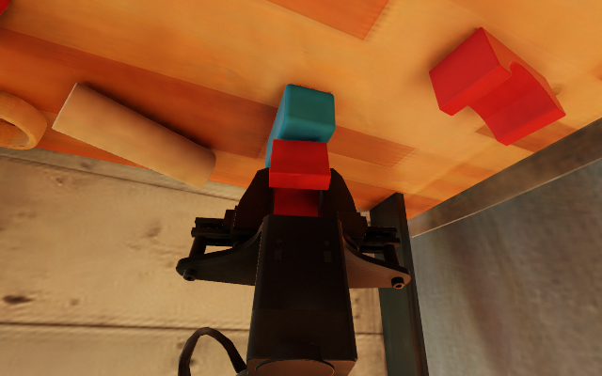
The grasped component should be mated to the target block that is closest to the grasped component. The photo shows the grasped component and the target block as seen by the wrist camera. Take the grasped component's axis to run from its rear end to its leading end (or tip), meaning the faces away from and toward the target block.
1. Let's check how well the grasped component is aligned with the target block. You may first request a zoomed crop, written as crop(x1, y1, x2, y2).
crop(210, 80, 390, 260)
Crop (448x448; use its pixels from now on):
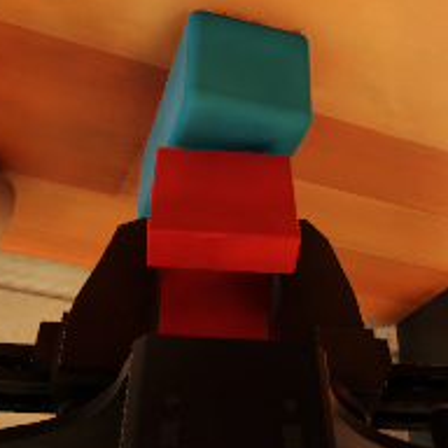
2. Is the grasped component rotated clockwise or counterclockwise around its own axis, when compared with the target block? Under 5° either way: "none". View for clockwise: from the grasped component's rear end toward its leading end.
counterclockwise
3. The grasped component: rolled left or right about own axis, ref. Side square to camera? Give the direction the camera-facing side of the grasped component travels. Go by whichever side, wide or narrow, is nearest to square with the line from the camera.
right
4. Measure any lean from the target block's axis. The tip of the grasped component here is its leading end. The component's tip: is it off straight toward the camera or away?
Away, by 18°.
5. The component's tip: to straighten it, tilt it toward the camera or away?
Toward, by 18°.
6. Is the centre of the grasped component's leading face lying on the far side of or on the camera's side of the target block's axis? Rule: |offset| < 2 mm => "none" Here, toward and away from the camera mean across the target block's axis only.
far side
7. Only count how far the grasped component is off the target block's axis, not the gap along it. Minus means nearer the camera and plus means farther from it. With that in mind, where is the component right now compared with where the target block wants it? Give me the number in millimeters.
+6.0 mm
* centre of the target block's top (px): (214, 190)
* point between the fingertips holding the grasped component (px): (215, 245)
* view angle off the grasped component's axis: 41°
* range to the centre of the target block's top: 18.3 cm
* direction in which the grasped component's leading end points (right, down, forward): [-0.01, -0.68, 0.73]
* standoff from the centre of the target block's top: 14.3 mm
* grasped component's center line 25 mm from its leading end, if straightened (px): (213, 346)
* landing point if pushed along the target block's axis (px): (215, 203)
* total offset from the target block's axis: 6.0 mm
